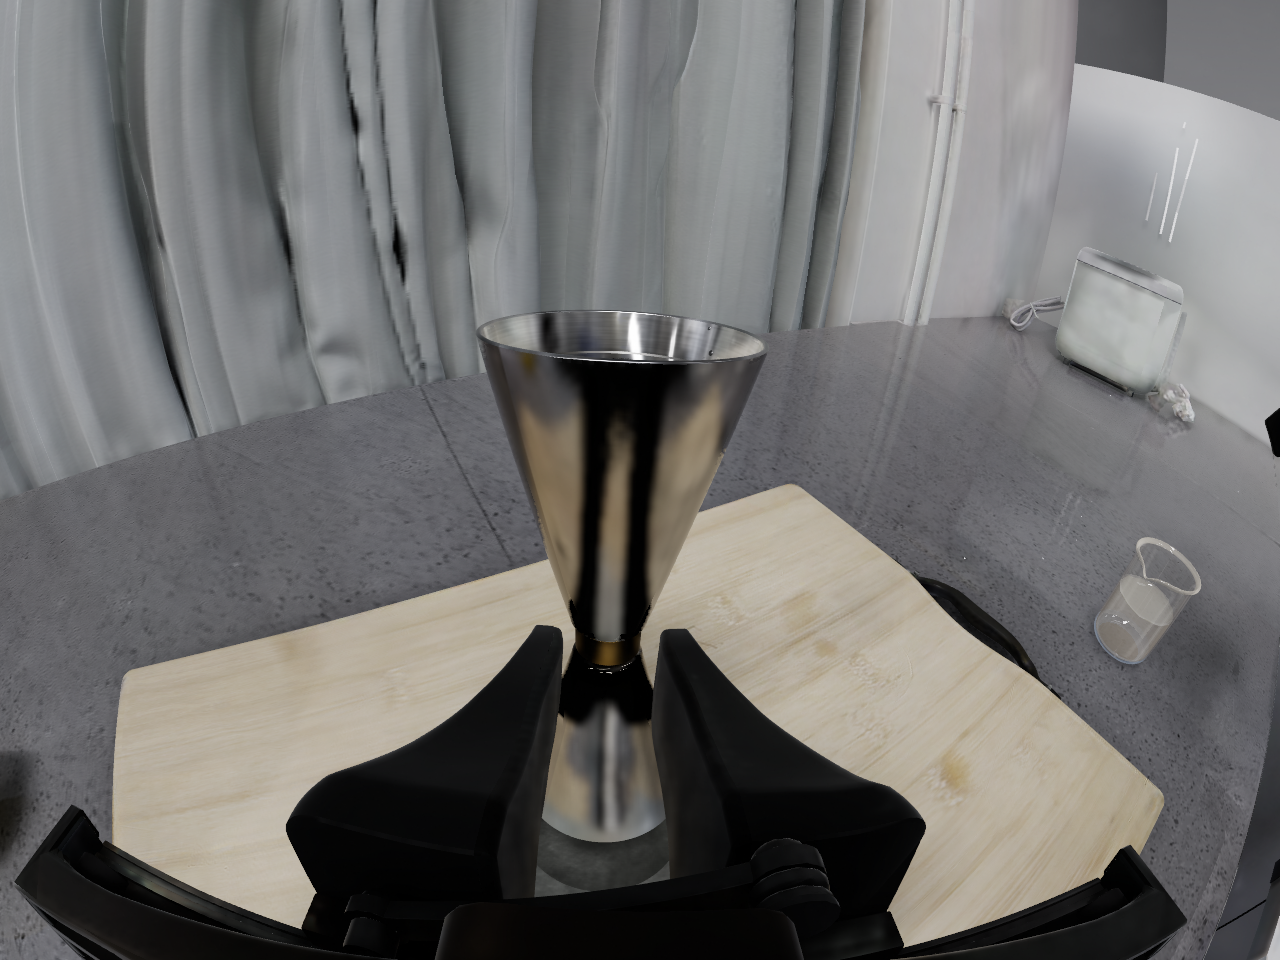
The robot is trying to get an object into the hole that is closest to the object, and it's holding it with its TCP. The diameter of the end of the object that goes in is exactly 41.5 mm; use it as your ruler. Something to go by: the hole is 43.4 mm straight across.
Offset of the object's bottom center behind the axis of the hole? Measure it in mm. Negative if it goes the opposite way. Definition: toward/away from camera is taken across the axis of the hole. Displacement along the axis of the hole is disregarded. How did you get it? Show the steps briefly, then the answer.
Bottom at (602, 777), hole at (600, 815)
Gap along the axis ≈ 3.9 mm
Pushed straight in, it lands at (602, 783)
Its miss has a component of 32.4 px away from the viewer
Scale that way ≈ 3.25 px/mm
Offset = 32.4 / 3.25 = 10.0 mm
So: 10.0

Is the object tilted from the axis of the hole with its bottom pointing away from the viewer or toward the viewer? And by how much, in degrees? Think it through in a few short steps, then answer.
If it were straight, the object would be seen about 27° from end-on
It's seen about 35° from end-on
Its top leans 35 - 27 = 8° away from the viewer, so its bottom points toward the viewer
So: Toward, 8°

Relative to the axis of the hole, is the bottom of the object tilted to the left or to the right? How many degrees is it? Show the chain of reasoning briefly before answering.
Bottom at (602, 777)
50 mm back along its center line: (607, 639)
If it were straight, that would be at (604, 665)
The difference has a component of 2.6 px to the right
At about 4.9 px/mm, that's 2.6 / 4.9 = 0.5 mm
Its top leans asin(0.5 / 50) = 1° that way, so its bottom points to the left
So: Left, 1°

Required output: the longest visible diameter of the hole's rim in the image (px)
166 px

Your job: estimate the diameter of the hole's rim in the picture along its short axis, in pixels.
143 px

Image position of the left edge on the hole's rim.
(517, 811)

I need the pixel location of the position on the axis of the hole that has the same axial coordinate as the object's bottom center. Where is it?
(600, 810)

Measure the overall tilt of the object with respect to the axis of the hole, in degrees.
9°
